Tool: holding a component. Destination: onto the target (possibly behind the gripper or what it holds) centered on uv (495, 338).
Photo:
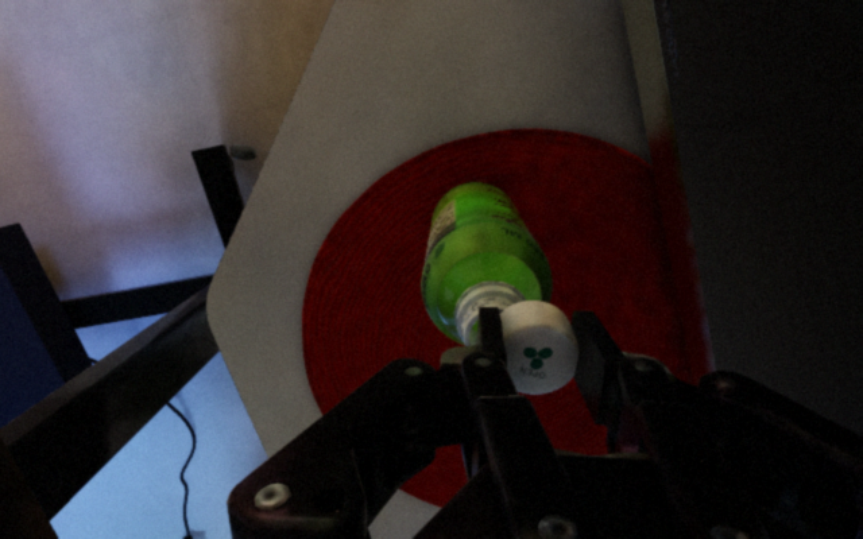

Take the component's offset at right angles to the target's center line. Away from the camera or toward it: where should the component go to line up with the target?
Away from it
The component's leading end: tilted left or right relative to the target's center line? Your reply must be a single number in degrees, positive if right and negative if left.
2.4
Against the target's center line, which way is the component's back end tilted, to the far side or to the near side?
far side
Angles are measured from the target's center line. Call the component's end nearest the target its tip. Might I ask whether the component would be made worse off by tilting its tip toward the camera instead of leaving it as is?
Yes
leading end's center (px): (530, 334)
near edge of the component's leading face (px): (521, 300)
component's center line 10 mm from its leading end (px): (533, 349)
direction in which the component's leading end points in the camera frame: [0.06, -0.42, 0.91]
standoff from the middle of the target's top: 5.3 mm
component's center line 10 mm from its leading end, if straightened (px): (534, 346)
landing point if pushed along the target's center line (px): (528, 328)
